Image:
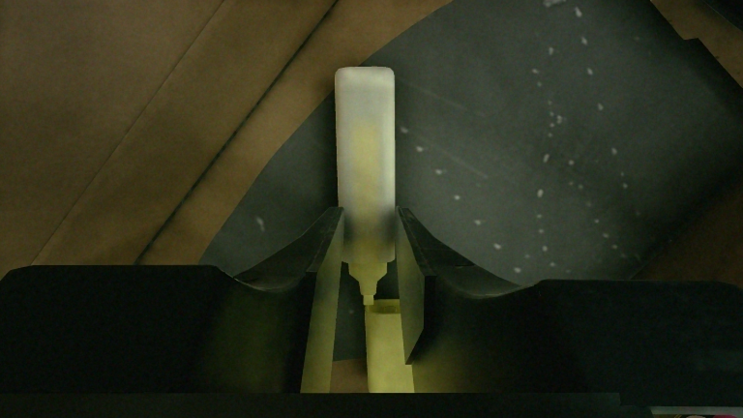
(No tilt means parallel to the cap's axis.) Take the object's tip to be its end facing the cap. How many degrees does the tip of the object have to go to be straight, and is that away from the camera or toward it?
4.2°, toward the camera

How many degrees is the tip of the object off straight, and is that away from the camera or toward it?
4.2°, away from the camera

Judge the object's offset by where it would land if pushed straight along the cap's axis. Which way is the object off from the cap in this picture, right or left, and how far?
Left, 10.0 mm

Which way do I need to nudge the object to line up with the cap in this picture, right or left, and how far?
Right, 10.0 mm

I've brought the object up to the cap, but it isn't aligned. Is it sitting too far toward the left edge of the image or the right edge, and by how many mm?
The left edge, 10.0 mm

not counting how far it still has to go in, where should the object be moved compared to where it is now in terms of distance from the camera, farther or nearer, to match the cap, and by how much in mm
farther, 2.3 mm
